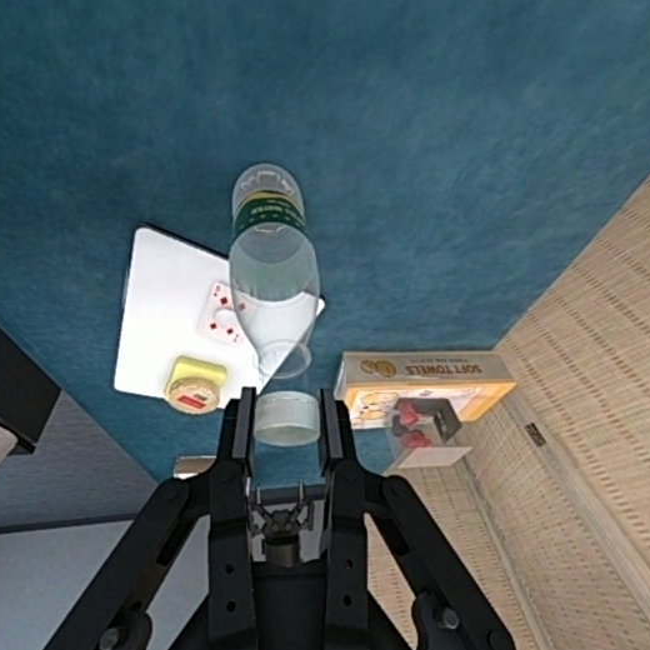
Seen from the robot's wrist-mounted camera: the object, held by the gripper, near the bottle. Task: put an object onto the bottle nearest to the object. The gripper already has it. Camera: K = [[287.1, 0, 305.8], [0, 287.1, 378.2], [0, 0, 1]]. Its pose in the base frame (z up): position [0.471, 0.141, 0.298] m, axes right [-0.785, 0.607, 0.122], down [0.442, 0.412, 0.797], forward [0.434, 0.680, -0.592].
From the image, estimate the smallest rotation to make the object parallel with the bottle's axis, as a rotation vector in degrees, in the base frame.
[2, -9, 0]
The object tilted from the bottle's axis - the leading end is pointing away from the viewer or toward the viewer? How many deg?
8° toward
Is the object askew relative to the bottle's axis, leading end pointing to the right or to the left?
Right
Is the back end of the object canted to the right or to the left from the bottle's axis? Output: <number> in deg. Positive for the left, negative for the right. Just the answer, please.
6
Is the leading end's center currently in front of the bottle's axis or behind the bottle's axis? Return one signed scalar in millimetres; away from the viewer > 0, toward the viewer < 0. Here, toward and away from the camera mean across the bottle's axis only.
4.6
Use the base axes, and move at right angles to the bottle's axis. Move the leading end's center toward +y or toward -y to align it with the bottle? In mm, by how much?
4.1 mm -y
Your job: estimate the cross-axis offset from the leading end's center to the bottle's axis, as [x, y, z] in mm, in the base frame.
[-2.3, -4.1, 0.0]
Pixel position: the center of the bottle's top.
(284, 387)
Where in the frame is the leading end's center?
(287, 404)
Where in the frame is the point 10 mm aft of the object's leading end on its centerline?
(287, 423)
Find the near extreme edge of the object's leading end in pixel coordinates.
(285, 390)
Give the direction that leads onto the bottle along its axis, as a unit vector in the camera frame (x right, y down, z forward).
[-0.12, -0.80, 0.59]
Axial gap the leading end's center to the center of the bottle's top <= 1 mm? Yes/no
No
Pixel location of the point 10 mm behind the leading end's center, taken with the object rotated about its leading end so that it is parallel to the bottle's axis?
(289, 422)
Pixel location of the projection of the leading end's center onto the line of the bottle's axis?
(285, 399)
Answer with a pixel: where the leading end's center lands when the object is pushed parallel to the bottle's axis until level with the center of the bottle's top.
(286, 392)
